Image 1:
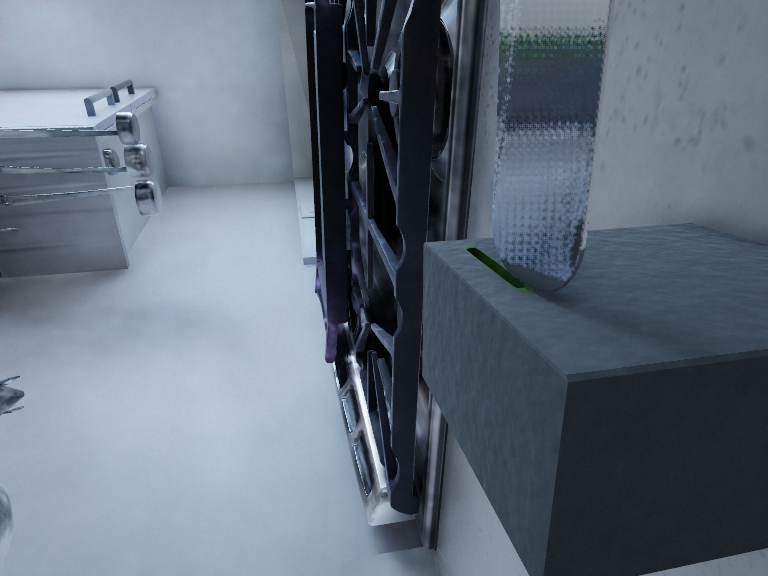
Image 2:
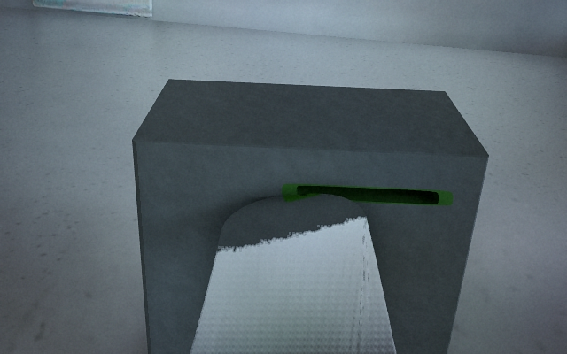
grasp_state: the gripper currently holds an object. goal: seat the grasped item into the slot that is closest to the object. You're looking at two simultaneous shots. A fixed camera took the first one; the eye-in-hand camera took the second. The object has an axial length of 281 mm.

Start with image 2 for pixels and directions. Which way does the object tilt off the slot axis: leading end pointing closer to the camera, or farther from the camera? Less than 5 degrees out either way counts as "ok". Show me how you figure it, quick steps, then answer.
If it were straight, the object would be seen about 28° from end-on
It's seen about 27° from end-on
Its back end leans 28 - 27 = 1° closer to the camera, so its leading end points farther from the camera
Final answer: ok
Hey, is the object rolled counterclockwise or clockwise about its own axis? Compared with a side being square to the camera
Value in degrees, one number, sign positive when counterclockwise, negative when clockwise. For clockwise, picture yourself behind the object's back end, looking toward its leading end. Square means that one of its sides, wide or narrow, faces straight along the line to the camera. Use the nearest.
+7
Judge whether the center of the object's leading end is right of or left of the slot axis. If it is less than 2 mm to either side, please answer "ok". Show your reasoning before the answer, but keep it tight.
Leading end at x=294, y=196, slot at x=367, y=194
Gap along the axis ≈ 0.6 mm
Pushed straight in, it lands at x=294, y=195
Its miss has a component of 72.9 px left
Scale that way ≈ 4.74 px/mm
Offset = 72.9 / 4.74 = 15.4 mm
Final answer: Left
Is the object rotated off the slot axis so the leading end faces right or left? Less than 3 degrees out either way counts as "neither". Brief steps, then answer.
Leading end at x=294, y=196
30 mm back along its center line: x=292, y=278
If it were straight, that would be at x=294, y=281
The difference has a component of 1.0 px left
At about 5.97 px/mm, that's 1.0 / 5.97 = 0.2 mm
Its back end leans asin(0.2 / 30) = 0° that way
Final answer: neither
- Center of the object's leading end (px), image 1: x=528, y=285
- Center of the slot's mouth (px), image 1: x=493, y=265
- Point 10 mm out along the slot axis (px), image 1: x=496, y=223
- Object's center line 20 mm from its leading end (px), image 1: x=535, y=186
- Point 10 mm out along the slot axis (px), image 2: x=373, y=218
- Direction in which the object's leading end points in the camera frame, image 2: [0.02, -0.42, 0.91]
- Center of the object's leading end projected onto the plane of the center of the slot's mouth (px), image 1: x=527, y=287
